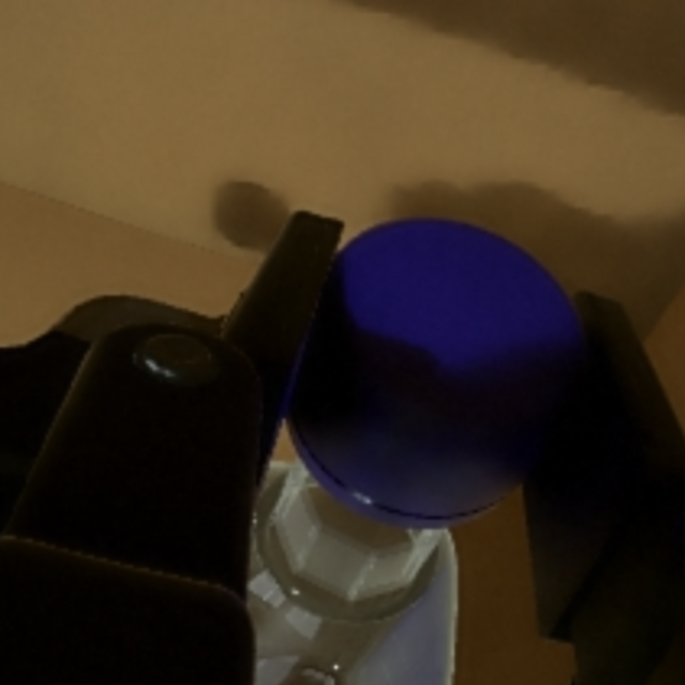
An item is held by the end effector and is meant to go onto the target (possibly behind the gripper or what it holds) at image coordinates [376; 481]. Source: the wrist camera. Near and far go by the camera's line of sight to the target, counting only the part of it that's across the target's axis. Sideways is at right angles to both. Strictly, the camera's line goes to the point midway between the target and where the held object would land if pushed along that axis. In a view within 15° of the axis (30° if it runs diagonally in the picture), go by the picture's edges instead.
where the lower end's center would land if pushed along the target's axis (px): (361, 509)
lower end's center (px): (411, 410)
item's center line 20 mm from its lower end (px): (463, 311)
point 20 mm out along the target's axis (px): (416, 402)
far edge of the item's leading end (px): (454, 323)
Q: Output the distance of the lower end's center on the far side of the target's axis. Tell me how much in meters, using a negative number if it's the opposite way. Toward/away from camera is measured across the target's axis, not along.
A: -0.006
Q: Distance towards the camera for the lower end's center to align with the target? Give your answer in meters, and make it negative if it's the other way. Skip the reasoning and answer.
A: -0.006
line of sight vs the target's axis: 34.5°
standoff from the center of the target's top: 0.025 m
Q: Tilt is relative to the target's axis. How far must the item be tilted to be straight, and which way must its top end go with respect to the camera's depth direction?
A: 6.2 degrees, top end away from the camera
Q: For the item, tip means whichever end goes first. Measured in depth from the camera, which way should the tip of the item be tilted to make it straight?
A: Toward the camera
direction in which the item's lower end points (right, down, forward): [-0.26, 0.67, 0.70]
